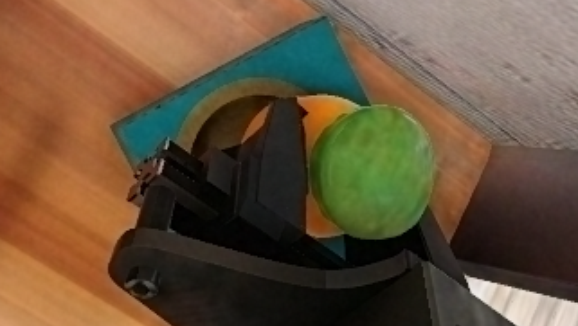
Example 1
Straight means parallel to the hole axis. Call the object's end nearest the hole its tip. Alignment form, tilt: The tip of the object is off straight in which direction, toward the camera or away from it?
The tip is off straight by 6° toward the camera.
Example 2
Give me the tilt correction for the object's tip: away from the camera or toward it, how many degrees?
Away from the camera, 6°
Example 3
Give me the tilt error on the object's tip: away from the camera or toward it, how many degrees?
Toward the camera, 6°
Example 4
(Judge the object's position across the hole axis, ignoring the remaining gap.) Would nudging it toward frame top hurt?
Yes
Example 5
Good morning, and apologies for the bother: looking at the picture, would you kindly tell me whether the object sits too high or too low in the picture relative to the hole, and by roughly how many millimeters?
Too high, by 4 mm
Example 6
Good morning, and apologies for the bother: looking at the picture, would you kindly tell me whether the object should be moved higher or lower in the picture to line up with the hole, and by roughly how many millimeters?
Lower, by 4 mm
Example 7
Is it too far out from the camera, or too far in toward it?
Too far out from the camera, 10 mm.
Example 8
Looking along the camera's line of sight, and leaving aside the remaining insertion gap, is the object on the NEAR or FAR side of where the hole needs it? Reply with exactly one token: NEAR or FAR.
FAR
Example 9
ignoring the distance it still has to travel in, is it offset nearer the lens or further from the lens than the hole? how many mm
further from the lens, 10 mm
